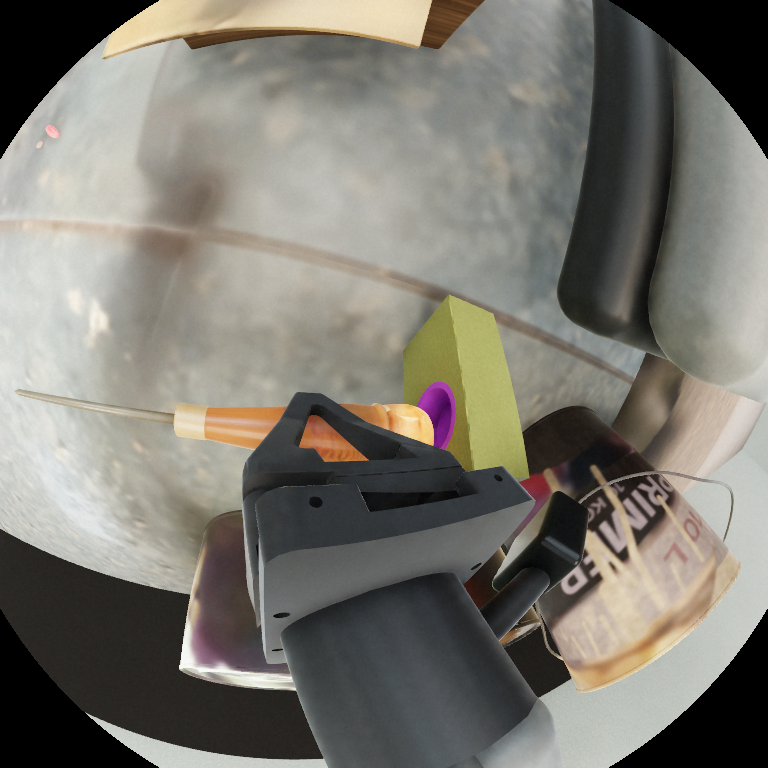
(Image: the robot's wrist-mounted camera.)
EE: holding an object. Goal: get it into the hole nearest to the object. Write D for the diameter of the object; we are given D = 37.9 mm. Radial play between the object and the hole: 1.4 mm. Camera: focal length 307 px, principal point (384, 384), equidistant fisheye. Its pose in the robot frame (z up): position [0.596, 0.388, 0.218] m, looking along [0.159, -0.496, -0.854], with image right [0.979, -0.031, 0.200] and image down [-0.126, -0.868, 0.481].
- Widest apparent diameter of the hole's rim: 70 px
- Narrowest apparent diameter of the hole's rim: 35 px
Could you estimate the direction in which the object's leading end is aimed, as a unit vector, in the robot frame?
[0.95, -0.31, -0.08]
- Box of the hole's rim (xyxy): [414, 387, 451, 456]
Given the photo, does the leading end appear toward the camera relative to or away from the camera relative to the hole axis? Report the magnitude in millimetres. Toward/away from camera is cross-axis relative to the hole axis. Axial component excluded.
Toward, 4.6 mm
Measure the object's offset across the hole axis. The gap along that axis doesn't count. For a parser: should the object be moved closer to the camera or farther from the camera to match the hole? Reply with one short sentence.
It should be moved farther from the camera.
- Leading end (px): (420, 439)
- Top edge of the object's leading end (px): (423, 410)
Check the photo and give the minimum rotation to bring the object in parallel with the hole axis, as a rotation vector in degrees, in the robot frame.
[-2, -4, -5]
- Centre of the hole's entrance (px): (431, 421)
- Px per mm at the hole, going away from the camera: 0.9
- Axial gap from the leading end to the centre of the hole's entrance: 7.2 mm
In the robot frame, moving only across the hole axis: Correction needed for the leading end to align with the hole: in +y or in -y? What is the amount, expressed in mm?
+y, 6.3 mm
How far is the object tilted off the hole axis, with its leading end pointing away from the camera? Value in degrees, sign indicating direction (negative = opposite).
1
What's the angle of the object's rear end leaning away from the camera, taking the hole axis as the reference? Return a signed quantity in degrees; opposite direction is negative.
-1
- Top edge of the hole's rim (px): (437, 387)
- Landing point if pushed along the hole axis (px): (431, 441)
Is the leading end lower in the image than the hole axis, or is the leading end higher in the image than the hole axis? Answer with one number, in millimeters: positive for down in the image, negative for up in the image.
11.0
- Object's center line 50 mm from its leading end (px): (332, 434)
